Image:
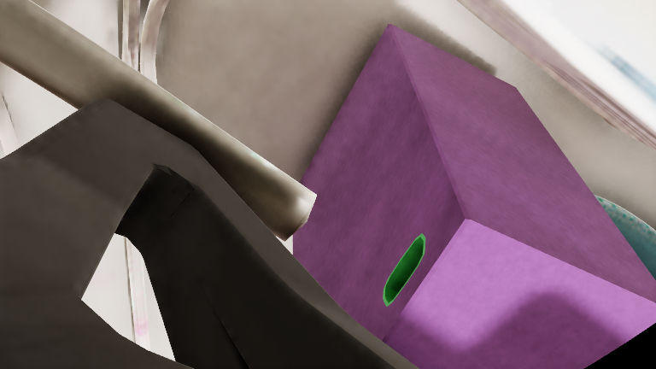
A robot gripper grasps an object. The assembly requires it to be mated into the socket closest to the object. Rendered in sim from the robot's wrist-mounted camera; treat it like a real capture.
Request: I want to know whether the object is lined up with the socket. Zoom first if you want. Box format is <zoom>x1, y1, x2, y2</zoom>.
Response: <zoom>130, 9, 490, 369</zoom>
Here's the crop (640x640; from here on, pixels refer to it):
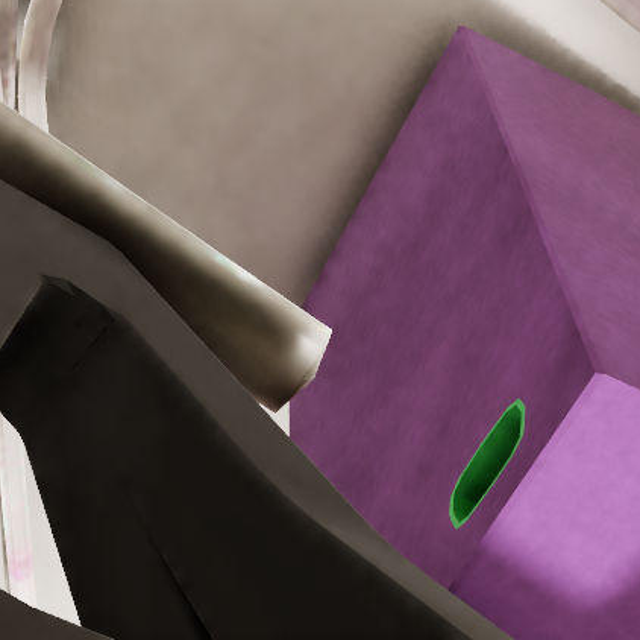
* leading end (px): [313, 378]
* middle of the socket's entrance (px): [486, 463]
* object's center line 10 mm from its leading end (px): [197, 304]
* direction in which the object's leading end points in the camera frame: [0.84, 0.53, 0.10]
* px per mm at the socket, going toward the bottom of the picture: 13.2
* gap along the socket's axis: 15.3 mm
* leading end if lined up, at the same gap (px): [307, 388]
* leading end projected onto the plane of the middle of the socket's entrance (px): [494, 454]
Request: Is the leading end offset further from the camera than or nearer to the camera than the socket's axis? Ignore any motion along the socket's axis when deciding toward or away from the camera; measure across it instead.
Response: nearer
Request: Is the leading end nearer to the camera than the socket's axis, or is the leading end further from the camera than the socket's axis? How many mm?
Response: nearer, 0.7 mm
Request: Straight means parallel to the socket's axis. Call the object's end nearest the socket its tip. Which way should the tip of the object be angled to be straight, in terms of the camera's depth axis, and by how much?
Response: Away from the camera, 8°
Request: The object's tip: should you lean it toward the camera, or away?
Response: away
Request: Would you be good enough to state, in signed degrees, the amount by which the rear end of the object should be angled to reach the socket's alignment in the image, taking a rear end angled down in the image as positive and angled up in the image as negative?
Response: +9°
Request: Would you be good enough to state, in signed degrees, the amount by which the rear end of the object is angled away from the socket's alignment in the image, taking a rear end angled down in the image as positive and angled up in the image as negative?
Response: -9°
